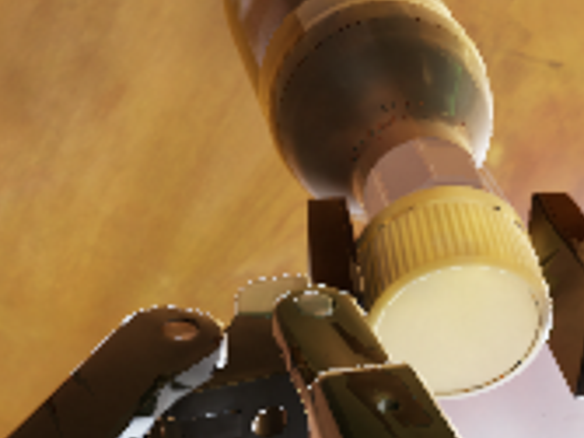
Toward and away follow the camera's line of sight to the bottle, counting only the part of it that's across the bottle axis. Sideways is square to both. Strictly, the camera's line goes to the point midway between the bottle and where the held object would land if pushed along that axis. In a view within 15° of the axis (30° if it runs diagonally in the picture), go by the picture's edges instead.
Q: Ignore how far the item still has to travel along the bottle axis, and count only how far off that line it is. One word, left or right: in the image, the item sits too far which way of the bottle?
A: left

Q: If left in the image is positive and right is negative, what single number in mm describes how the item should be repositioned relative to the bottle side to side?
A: -3.4 mm

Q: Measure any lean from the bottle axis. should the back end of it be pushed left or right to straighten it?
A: right

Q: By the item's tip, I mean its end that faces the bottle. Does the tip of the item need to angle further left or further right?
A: Further left

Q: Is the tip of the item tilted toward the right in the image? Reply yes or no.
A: yes

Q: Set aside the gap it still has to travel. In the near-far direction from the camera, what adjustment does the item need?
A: Move it farther from the camera.

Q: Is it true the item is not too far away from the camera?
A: Yes
